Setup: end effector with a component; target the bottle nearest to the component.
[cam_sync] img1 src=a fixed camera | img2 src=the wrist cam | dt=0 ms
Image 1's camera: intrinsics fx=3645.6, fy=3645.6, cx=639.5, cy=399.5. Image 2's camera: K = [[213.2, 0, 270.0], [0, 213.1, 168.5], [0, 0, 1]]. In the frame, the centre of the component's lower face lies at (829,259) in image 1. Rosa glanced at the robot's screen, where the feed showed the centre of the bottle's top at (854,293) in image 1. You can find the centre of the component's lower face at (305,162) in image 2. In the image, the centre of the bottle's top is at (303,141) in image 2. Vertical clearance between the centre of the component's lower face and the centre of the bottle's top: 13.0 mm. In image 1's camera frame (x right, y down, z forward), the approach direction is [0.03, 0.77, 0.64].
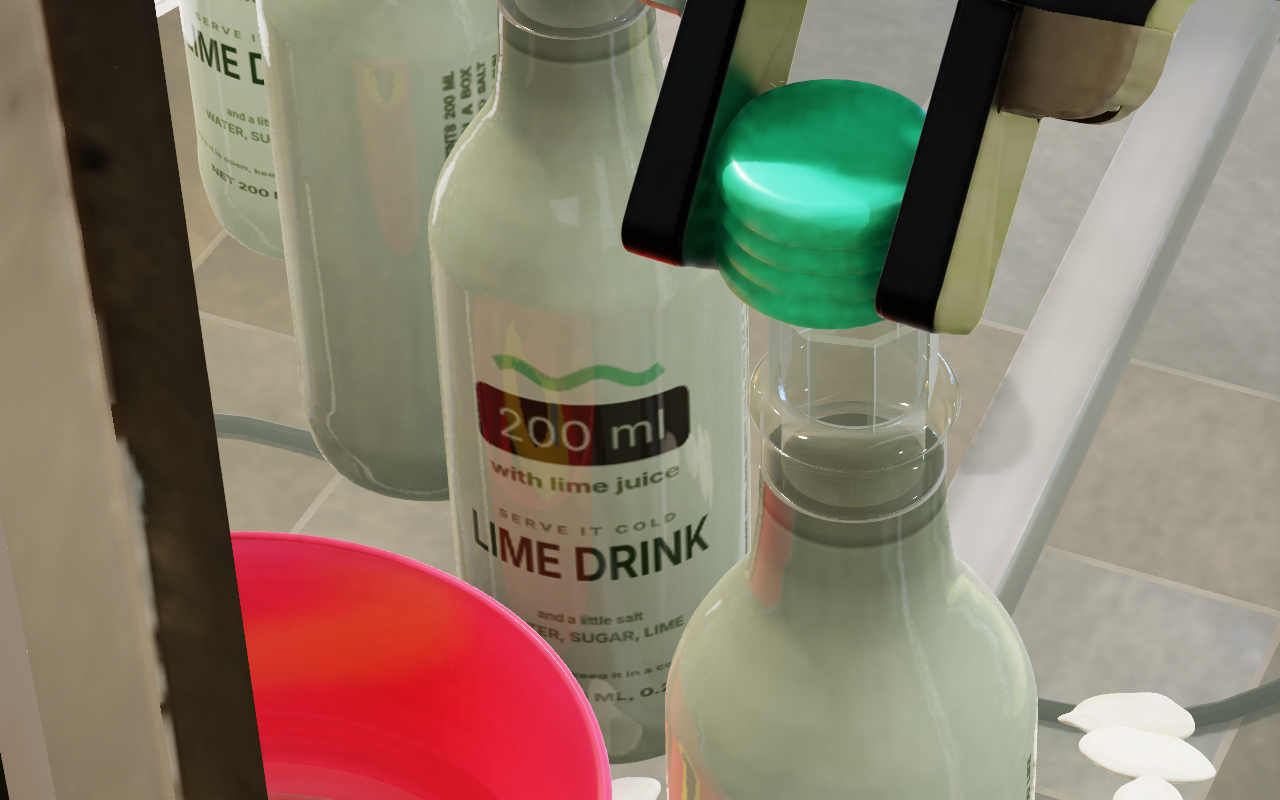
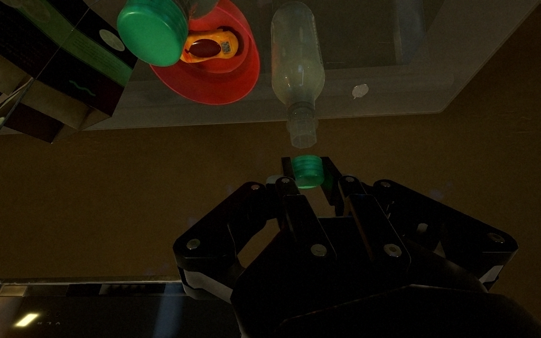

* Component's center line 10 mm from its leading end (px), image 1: (830,190)
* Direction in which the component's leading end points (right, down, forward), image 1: [0.02, 0.74, 0.67]
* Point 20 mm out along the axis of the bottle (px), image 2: (306,163)
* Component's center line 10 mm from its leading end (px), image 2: (306,174)
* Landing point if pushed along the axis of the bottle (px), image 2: (303,148)
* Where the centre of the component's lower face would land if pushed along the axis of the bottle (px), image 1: (829,348)
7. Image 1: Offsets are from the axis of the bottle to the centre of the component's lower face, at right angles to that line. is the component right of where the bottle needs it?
no
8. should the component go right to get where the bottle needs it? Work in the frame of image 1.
yes
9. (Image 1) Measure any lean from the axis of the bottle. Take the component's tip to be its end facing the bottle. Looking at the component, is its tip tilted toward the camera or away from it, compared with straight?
away
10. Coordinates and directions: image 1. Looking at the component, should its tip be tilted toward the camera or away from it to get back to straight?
toward
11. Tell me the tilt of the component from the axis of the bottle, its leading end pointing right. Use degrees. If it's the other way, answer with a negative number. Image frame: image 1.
-1
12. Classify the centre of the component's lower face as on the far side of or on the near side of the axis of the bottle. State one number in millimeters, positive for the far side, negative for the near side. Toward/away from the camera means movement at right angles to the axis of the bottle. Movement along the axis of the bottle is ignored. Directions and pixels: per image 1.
-10
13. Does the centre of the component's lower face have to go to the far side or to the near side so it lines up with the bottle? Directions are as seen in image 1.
Far side
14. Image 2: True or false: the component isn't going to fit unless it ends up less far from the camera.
True
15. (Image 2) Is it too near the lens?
No
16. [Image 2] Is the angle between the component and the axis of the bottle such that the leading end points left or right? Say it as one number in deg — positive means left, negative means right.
1
